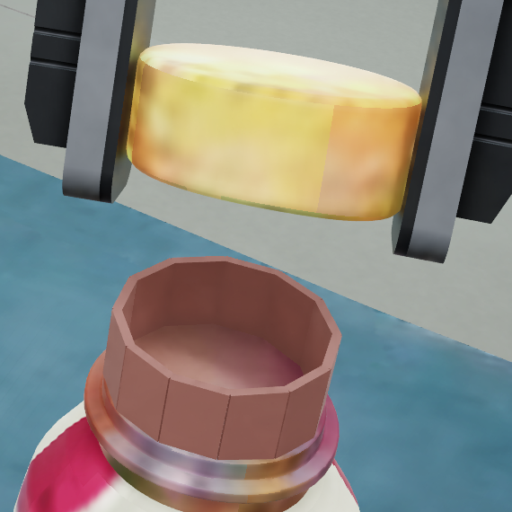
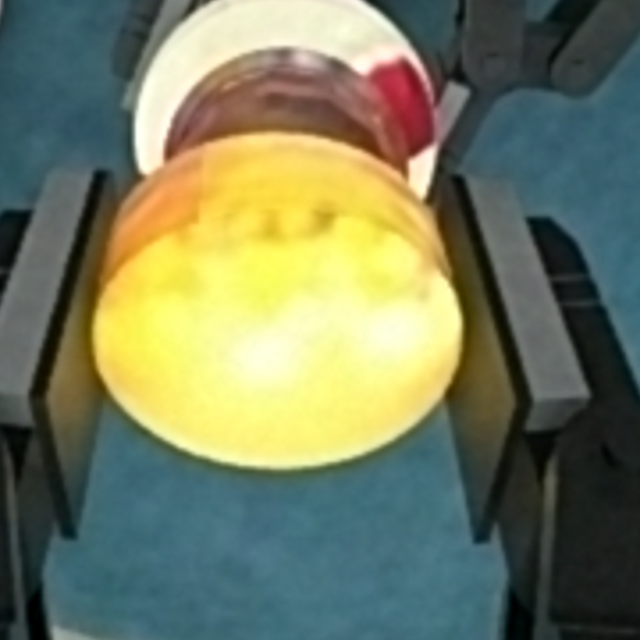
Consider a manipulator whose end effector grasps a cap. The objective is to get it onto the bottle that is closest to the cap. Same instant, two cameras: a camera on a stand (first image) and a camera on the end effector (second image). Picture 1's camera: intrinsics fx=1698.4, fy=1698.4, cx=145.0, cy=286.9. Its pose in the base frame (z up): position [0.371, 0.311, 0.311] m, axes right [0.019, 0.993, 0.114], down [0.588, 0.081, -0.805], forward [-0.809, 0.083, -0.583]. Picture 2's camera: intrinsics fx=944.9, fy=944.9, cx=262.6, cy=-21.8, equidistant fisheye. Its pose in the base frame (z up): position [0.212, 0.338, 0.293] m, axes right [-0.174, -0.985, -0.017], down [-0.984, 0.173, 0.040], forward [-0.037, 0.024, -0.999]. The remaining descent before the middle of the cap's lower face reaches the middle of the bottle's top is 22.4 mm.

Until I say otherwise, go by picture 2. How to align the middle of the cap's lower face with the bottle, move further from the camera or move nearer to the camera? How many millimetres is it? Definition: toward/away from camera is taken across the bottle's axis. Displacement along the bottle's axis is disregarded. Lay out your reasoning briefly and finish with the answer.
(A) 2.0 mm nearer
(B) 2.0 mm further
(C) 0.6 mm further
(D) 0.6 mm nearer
Picture 2: leading end at x=273, y=266, bottle at x=286, y=198
Picture 1: leading end at x=264, y=185, bottle at x=227, y=321
Let g be the gap along the axis, d the offset away from picture 2's camera, and s the offset to the right in picture 2
s ≈ -1.7 mm
In picture 2 it looks 7.9 mm out along the axis: 0.27 g + 0.96 d + 0.02 s = 7.9
In picture 1 it looks 19.2 mm out along the axis: 0.81 g + 0.59 d = 19.2
Solving: g = 22.2 mm, d = 2.0 mm
So: A
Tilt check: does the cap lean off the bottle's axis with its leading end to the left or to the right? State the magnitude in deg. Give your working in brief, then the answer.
Leading end at x=273, y=266
10 mm back along its center line: x=273, y=322
If it were straight, that would be at x=272, y=297
The difference has a component of 1.0 px to the right
At about 9.37 px/mm, that's 1.0 / 9.37 = 0.1 mm
Its tail end leans asin(0.1 / 10) = 1° that way, so its leading end points to the left
So: 1° left
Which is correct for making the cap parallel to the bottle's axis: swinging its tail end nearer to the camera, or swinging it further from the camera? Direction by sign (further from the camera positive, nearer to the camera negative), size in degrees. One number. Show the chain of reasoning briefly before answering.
If it were straight, the cap would be seen about 20° from end-on
It's seen about 38° from end-on
Its tail end leans 38 - 20 = 18° further from the camera, so its leading end points nearer to the camera
So: -18
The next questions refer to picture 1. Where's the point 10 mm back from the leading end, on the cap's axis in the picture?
x=276, y=114
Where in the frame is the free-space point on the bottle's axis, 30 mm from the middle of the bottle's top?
x=259, y=143
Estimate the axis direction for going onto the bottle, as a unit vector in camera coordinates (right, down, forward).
[-0.11, 0.80, 0.58]
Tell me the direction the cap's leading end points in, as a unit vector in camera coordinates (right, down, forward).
[-0.14, 0.94, 0.30]
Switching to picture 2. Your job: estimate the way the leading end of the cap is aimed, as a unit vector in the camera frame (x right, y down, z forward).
[0.00, -0.35, 0.94]
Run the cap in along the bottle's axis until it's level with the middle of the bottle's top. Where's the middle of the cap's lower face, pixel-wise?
x=274, y=212
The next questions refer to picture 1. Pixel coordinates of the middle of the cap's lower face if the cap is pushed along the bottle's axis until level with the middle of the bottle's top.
x=240, y=315
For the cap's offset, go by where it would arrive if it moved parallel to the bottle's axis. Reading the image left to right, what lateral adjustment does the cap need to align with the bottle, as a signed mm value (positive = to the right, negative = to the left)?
-1.7 mm
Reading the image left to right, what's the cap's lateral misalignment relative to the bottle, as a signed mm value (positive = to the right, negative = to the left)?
+1.7 mm
